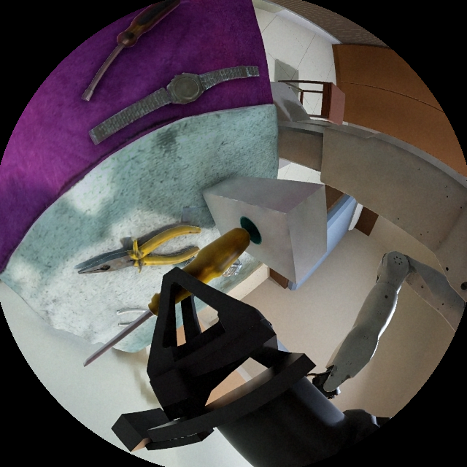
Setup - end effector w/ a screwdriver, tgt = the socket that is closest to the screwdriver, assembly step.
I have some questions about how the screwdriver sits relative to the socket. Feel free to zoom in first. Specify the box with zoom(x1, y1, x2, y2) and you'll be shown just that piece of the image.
zoom(140, 170, 310, 340)
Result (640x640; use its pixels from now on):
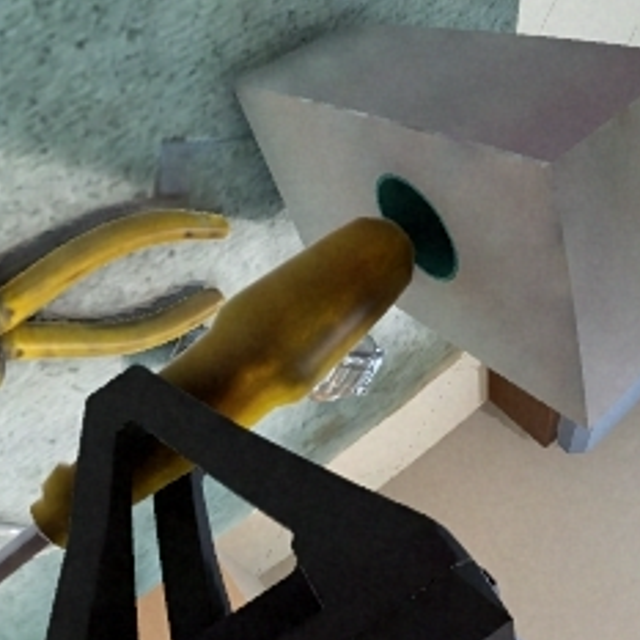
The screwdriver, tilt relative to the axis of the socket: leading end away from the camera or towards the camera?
Towards
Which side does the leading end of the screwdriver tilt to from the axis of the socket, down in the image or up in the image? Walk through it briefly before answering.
Leading end at (399, 236)
50 mm back along its center line: (226, 382)
If it were straight, that would be at (212, 363)
The difference has a component of 23.3 px down in the image
At about 4.82 px/mm, that's 23.3 / 4.82 = 4.8 mm
Its tail end leans asin(4.8 / 50) = 6° that way, so its leading end points up in the image
=> Up
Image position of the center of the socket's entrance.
(415, 228)
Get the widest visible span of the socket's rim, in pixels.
116 px
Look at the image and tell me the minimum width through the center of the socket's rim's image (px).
48 px
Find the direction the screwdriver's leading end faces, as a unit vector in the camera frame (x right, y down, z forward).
[0.74, -0.61, 0.28]
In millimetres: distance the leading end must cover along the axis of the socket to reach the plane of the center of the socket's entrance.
4.3 mm
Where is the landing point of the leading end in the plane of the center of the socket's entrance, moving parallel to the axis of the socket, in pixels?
(413, 227)
